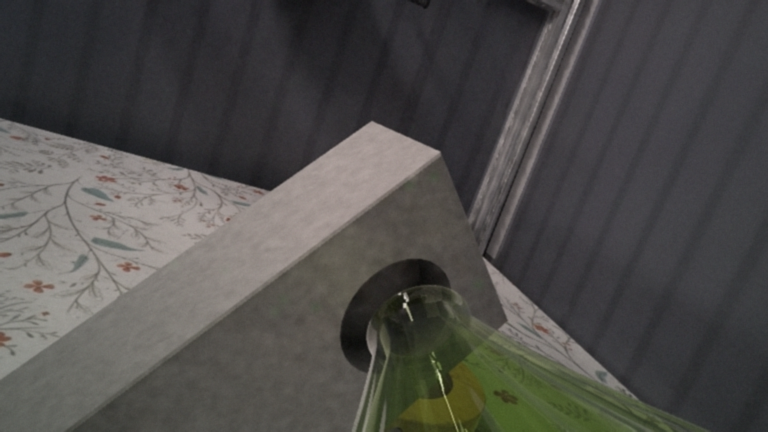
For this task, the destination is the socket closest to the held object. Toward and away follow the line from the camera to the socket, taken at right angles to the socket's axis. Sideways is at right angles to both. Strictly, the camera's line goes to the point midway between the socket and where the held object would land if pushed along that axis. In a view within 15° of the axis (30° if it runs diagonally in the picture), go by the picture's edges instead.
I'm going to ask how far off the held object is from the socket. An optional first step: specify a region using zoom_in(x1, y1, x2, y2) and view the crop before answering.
zoom_in(290, 82, 640, 432)
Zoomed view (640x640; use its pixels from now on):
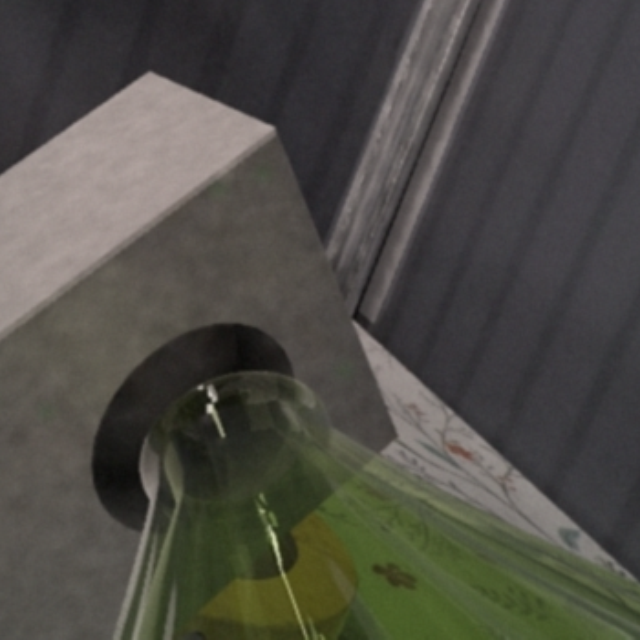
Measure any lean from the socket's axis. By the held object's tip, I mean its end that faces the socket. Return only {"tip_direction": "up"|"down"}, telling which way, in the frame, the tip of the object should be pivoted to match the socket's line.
{"tip_direction": "down"}
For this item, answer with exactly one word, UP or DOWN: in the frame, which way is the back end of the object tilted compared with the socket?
DOWN
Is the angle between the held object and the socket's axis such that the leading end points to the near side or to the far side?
Far side
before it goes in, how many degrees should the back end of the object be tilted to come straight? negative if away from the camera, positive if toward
-5°
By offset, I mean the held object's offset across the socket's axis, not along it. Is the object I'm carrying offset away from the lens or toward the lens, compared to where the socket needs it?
It's offset toward the lens.
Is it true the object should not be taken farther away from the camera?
No
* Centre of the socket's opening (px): x=199, y=431
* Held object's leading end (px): x=233, y=444
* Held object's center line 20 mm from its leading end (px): x=274, y=542
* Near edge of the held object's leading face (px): x=180, y=389
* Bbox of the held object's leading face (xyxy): [138, 366, 325, 515]
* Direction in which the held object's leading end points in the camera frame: [-0.23, -0.50, 0.83]
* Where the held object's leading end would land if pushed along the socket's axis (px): x=188, y=402
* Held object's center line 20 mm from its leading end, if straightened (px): x=313, y=519
